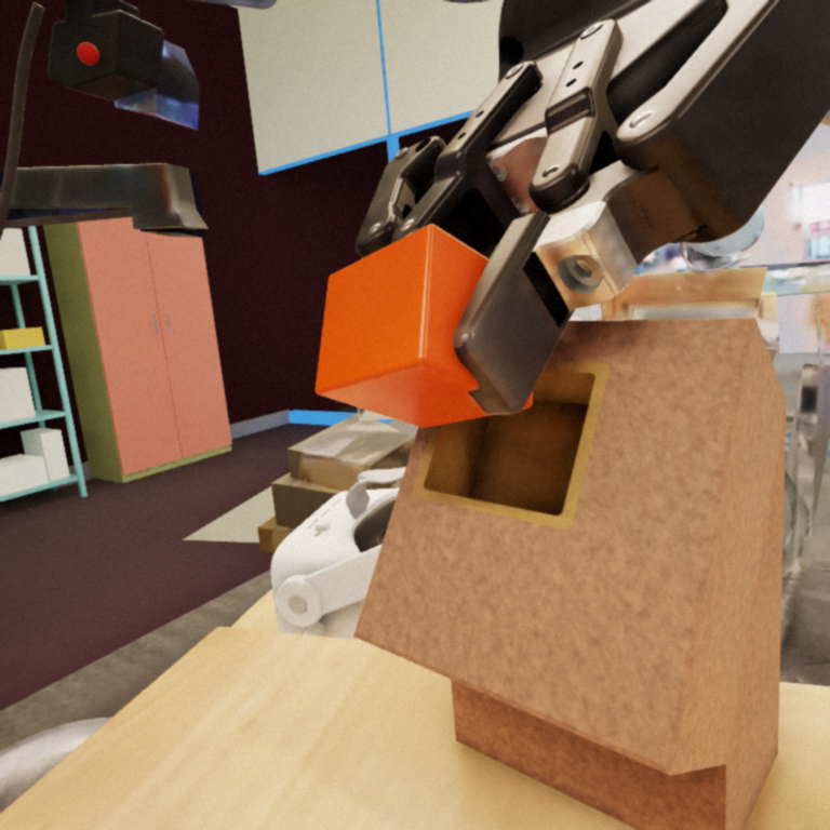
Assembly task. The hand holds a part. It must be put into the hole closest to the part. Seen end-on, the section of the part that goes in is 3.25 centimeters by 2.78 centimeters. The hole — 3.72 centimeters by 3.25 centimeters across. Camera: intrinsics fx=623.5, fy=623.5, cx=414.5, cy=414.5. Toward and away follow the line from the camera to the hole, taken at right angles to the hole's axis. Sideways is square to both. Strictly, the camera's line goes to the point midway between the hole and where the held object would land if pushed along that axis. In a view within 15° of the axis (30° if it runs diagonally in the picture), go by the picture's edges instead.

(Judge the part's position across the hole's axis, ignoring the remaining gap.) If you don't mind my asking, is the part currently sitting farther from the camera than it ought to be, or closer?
farther
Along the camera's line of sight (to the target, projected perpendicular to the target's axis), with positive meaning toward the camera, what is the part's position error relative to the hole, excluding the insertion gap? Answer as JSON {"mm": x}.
{"mm": -11.1}
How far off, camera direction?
11.1 mm too far from the camera.
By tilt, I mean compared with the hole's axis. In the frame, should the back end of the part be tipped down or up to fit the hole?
up
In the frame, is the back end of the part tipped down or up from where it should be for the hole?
down
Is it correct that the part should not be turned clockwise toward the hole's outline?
No
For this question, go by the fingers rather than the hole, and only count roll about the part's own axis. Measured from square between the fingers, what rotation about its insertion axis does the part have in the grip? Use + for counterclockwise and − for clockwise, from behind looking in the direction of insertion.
8°
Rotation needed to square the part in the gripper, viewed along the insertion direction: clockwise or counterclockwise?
Clockwise
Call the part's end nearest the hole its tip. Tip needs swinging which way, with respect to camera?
Away from the camera.
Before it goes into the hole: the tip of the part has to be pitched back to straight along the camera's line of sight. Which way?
Away from the lens
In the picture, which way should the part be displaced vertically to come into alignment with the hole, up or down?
Down
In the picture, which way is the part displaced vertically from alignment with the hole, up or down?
Up
